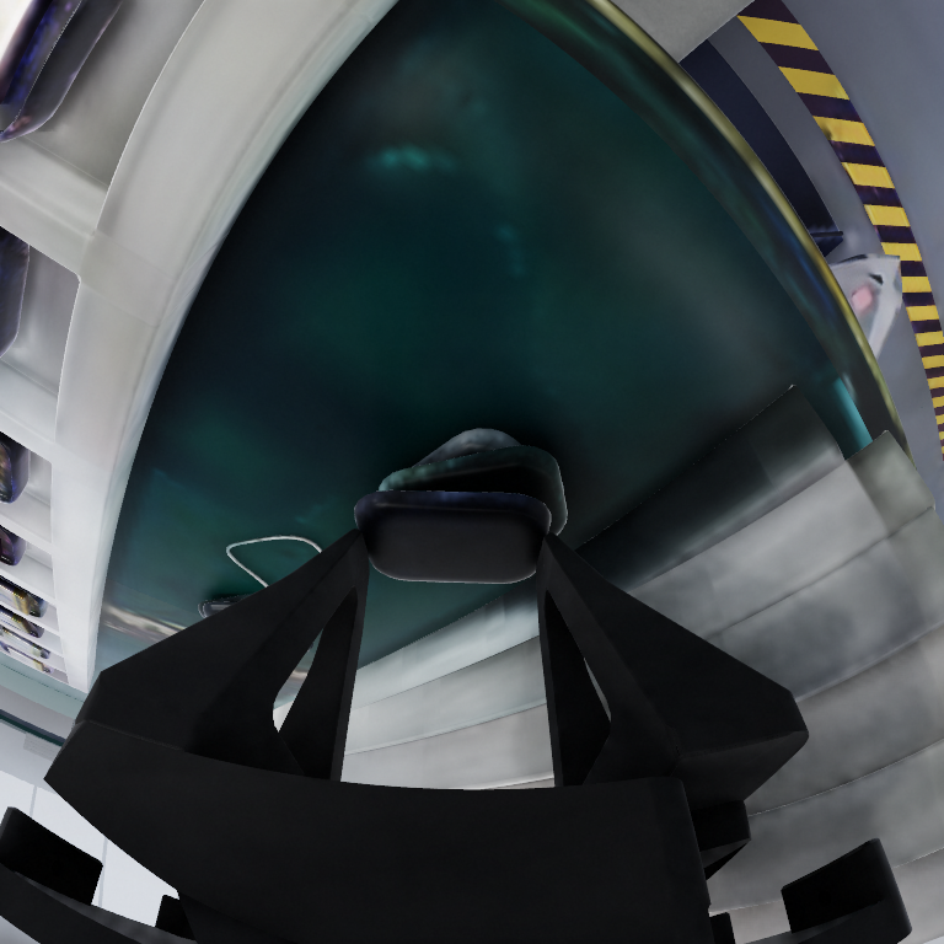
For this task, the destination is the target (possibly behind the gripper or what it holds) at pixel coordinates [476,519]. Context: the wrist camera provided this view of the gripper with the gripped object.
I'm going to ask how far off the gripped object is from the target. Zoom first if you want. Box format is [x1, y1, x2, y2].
[270, 330, 620, 680]
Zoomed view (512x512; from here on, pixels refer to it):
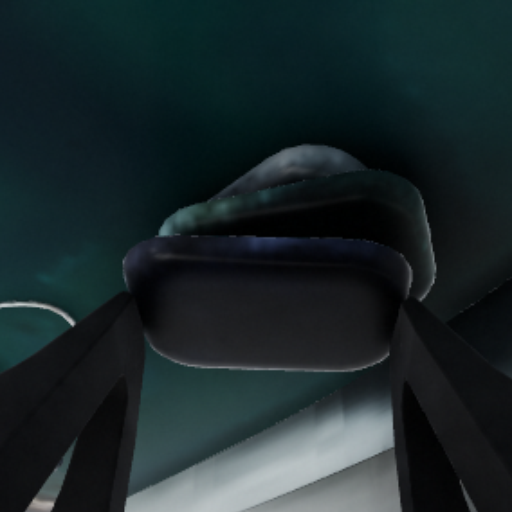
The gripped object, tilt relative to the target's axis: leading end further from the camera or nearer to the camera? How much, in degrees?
nearer, 2.9°
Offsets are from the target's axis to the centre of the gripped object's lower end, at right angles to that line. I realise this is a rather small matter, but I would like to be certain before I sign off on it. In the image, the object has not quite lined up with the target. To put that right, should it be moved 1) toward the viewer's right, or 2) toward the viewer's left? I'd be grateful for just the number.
1
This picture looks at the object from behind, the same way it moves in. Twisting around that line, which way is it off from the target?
Clockwise.
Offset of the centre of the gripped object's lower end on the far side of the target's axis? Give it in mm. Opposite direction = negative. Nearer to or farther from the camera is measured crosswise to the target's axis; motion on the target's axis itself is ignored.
-0.7
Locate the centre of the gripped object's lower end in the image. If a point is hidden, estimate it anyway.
(267, 306)
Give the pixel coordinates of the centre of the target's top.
(302, 278)
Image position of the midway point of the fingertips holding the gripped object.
(266, 323)
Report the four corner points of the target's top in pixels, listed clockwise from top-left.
(150, 239), (408, 186), (434, 310), (222, 347)
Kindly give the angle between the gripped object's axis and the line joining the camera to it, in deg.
57.9°
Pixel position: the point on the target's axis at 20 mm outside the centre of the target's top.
(307, 377)
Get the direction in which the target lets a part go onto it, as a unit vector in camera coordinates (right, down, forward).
[-0.03, -0.73, 0.68]
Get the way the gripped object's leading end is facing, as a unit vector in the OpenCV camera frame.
[0.03, -0.76, 0.65]
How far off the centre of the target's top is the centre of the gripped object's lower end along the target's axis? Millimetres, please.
6.3 mm
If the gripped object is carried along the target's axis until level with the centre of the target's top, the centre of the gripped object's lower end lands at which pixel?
(267, 276)
